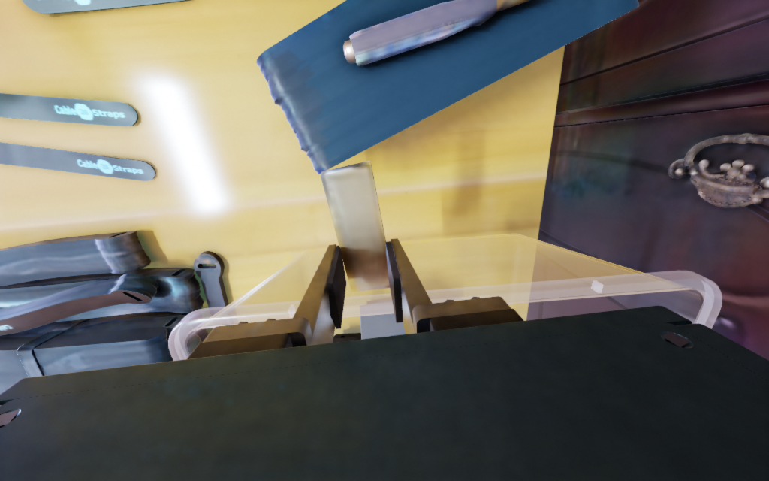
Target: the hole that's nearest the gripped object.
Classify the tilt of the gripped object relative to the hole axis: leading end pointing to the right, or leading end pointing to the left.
Left

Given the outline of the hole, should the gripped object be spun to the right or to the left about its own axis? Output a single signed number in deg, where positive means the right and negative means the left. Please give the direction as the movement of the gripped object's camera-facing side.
0

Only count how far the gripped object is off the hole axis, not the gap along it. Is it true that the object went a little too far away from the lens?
Yes

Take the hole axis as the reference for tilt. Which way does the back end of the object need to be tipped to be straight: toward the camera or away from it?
The back end needs to be tipped toward the camera.
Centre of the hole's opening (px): (388, 340)
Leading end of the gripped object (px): (373, 288)
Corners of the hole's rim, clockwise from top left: (369, 339), (406, 333), (407, 342), (370, 348)
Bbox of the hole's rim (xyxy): [369, 333, 407, 348]
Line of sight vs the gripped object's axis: 38°
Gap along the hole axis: 78 mm
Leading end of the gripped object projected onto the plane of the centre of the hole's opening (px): (390, 336)
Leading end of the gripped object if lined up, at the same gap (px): (369, 293)
